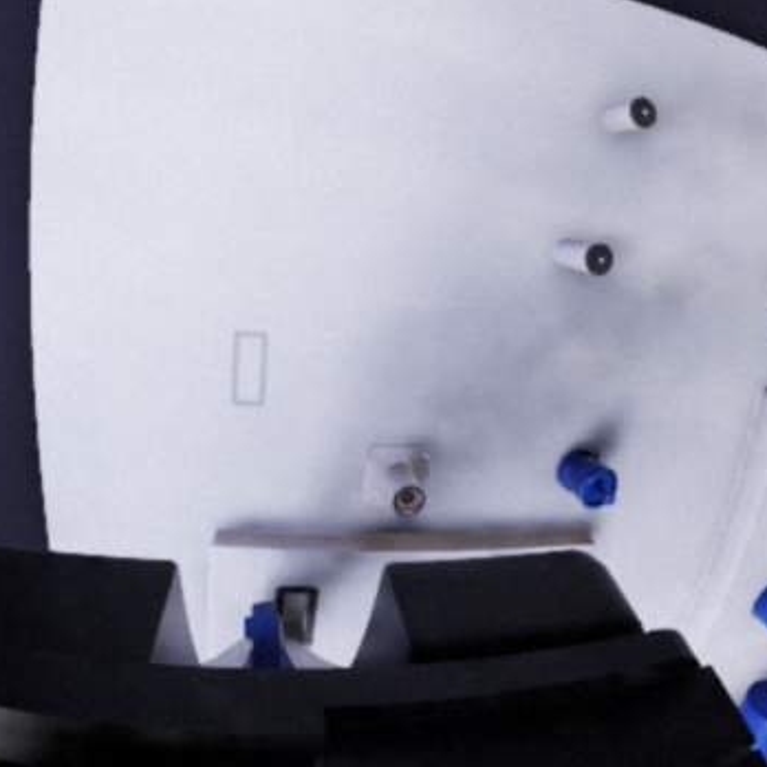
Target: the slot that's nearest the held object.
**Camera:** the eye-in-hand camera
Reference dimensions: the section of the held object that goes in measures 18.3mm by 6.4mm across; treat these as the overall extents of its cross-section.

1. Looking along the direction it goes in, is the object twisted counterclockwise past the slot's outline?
Yes.
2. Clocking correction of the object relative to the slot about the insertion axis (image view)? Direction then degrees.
CW 12 deg
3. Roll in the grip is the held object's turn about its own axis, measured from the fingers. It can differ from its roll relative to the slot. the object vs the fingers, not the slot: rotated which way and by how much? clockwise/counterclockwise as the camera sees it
counterclockwise, 10°
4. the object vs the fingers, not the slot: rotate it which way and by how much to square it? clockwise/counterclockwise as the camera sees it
clockwise, 10°
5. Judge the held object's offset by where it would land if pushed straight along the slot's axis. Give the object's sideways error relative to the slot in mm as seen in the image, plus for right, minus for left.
-8 mm
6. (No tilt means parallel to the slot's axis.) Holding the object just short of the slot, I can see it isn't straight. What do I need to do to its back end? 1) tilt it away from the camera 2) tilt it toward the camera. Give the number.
1
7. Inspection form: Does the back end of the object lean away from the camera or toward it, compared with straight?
The back end leans 8° toward the camera.
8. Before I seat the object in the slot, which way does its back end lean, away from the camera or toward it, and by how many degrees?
Toward the camera, by 8 degrees.
